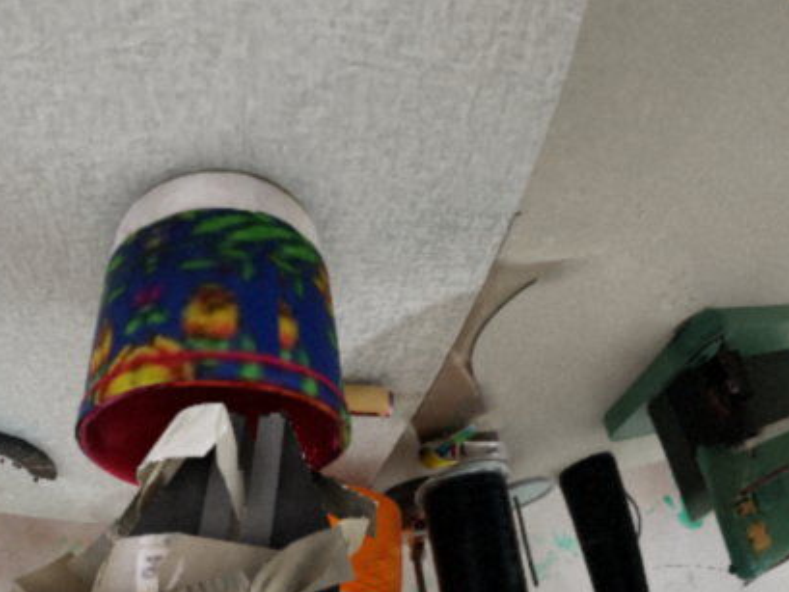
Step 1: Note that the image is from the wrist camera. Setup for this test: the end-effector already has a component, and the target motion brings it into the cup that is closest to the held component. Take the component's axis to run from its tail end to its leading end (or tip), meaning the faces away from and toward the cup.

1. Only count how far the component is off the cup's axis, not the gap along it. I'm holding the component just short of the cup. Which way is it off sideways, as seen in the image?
Right.

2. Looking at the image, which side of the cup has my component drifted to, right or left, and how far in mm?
Right, 8.1 mm

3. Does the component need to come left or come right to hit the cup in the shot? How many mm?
Left, 8.1 mm

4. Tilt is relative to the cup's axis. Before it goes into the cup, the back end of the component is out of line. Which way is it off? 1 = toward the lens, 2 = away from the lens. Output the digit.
1

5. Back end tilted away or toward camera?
toward

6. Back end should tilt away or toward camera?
away

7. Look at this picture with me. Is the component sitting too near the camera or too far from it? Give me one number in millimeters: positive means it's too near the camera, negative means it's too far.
+13.4 mm

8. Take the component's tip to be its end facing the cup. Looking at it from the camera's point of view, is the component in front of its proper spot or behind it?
front
